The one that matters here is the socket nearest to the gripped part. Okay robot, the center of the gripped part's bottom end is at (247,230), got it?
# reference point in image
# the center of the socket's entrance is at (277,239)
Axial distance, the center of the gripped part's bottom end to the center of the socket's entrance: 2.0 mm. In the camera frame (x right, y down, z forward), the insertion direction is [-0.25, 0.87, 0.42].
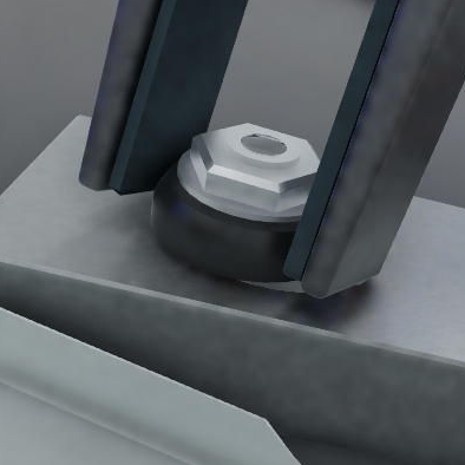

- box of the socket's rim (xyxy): [172, 193, 378, 292]
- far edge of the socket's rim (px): (285,198)
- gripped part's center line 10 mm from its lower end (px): (258,173)
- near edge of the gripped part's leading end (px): (236,279)
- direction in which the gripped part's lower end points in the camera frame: [-0.25, 0.84, 0.48]
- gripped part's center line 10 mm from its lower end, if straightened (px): (259,172)
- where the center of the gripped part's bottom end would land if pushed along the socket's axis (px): (245,241)
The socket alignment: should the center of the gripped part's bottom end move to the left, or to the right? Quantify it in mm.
4.9 mm right
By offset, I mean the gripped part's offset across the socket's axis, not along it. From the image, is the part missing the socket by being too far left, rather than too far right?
Yes
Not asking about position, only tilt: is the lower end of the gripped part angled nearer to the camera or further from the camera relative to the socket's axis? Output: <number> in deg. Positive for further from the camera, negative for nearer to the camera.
3.9
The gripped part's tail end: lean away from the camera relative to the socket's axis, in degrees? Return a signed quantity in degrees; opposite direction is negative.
-3.9
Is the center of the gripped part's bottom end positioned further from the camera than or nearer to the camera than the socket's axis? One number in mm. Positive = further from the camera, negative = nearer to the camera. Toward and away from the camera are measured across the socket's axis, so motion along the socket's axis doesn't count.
-2.9
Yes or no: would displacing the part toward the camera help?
No
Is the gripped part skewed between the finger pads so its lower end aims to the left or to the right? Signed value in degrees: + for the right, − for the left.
0.7
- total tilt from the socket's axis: 4.0°
